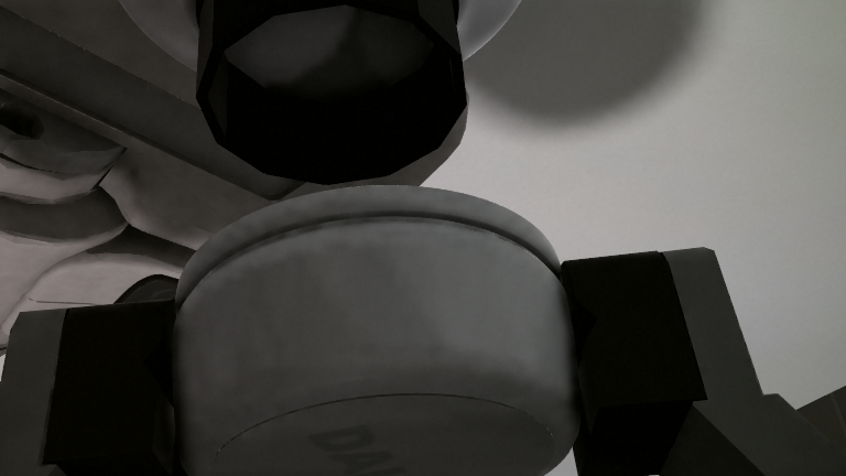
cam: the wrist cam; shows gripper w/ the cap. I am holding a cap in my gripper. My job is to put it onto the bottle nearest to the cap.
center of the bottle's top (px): [335, 101]
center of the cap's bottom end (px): [371, 298]
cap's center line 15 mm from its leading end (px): [381, 430]
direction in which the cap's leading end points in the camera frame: [-0.09, -0.82, 0.56]
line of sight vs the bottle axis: 47°
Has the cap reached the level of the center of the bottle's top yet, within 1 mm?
no
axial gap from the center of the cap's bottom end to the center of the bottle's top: 3.19 cm
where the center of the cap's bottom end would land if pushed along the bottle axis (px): [354, 80]
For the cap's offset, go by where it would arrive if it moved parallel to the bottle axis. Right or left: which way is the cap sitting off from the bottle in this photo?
right
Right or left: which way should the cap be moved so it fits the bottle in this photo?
left
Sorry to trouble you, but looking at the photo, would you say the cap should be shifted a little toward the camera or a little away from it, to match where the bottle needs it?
away
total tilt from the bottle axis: 1°
